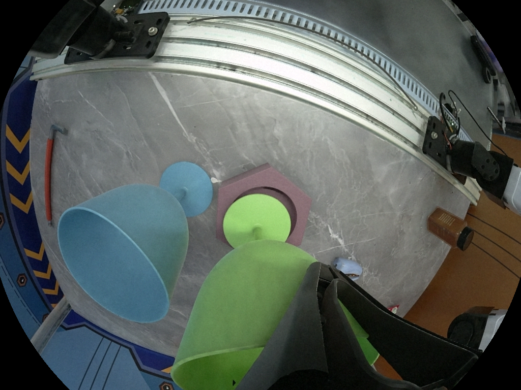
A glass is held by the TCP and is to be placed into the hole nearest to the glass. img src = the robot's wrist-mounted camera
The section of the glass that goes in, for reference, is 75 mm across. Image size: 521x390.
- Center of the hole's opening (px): [262, 220]
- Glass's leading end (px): [257, 226]
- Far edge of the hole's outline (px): [266, 248]
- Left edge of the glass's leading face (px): [223, 230]
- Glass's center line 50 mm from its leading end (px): [260, 249]
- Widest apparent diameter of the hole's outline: 69 px
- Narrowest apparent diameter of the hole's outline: 62 px
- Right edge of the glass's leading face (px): [290, 221]
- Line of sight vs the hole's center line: 26 degrees
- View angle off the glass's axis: 24 degrees
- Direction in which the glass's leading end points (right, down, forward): [-0.07, -0.24, 0.97]
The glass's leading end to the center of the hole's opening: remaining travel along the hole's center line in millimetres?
Hard to tell from this far: roughly 0 to 16 mm. A closer look would settle it.
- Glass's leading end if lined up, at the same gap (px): [263, 222]
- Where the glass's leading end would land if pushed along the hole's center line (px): [256, 224]
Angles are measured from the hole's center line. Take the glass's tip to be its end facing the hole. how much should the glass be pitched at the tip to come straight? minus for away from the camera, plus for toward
+4°
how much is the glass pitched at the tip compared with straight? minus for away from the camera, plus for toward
-4°
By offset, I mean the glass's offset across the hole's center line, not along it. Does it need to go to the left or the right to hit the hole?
right
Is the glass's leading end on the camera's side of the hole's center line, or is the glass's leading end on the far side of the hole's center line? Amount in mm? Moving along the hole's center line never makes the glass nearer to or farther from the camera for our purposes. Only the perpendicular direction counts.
Far side, 4 mm
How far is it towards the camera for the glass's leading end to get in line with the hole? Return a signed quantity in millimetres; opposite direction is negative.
4
